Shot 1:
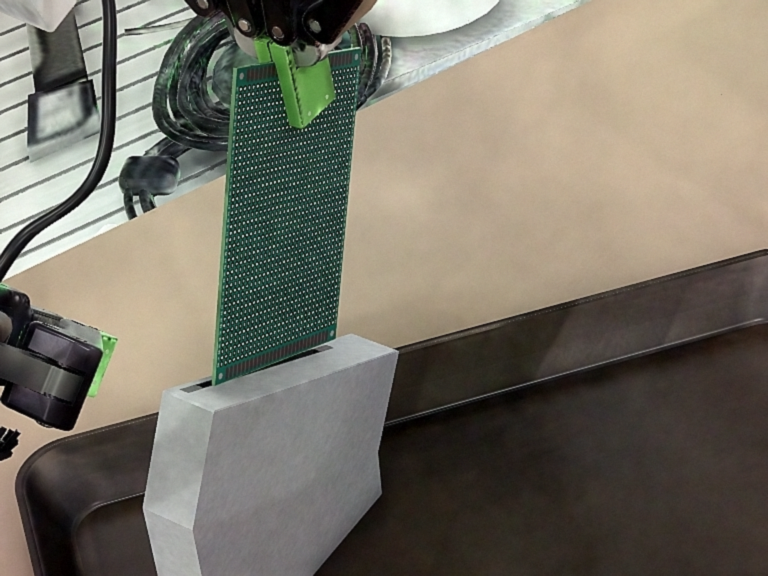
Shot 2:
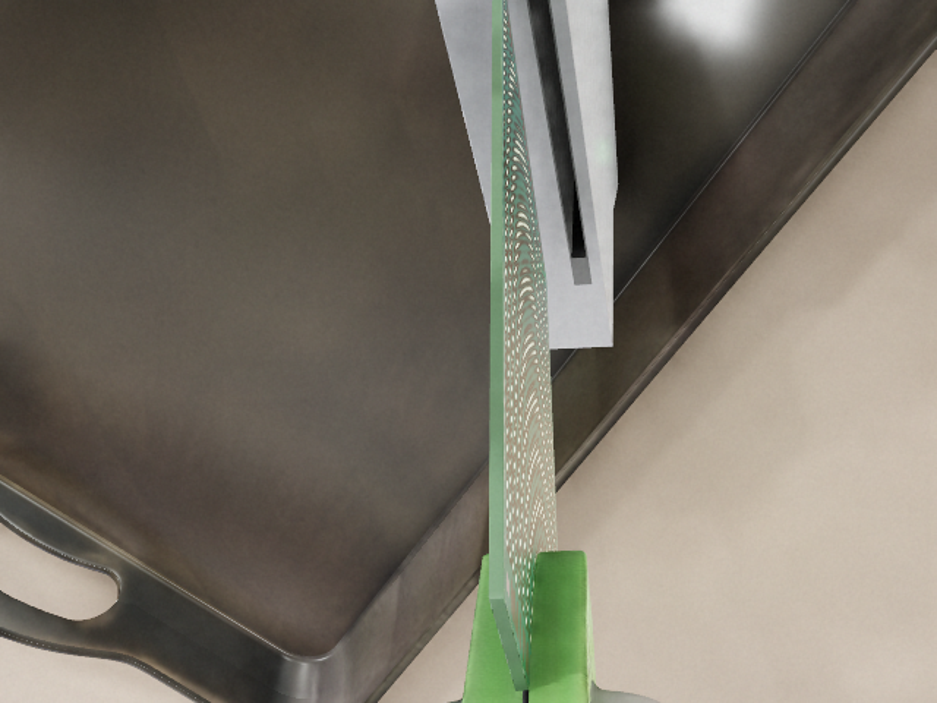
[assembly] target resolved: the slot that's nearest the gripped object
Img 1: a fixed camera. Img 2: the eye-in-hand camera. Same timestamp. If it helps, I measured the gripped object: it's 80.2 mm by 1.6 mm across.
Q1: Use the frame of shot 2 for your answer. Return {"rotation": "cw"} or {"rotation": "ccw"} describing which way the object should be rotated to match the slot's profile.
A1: {"rotation": "ccw"}
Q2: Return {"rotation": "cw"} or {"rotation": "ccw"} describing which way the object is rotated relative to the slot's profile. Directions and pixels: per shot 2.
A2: {"rotation": "cw"}
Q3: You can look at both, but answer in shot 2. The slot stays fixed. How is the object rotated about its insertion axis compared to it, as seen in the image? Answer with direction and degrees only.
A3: clockwise 2 degrees
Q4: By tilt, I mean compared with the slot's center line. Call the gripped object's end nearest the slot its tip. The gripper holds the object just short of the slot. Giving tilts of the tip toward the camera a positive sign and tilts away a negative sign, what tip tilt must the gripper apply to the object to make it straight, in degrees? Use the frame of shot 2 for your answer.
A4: +5°
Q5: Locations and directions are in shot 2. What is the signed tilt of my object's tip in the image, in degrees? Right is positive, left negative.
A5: -4°
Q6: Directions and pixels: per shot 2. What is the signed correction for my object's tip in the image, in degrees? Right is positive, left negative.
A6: 4°
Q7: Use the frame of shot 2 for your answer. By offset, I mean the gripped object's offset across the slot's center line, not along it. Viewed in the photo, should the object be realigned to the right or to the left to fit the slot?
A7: Right
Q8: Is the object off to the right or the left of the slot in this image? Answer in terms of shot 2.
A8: The left
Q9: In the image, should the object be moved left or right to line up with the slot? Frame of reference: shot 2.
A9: Right
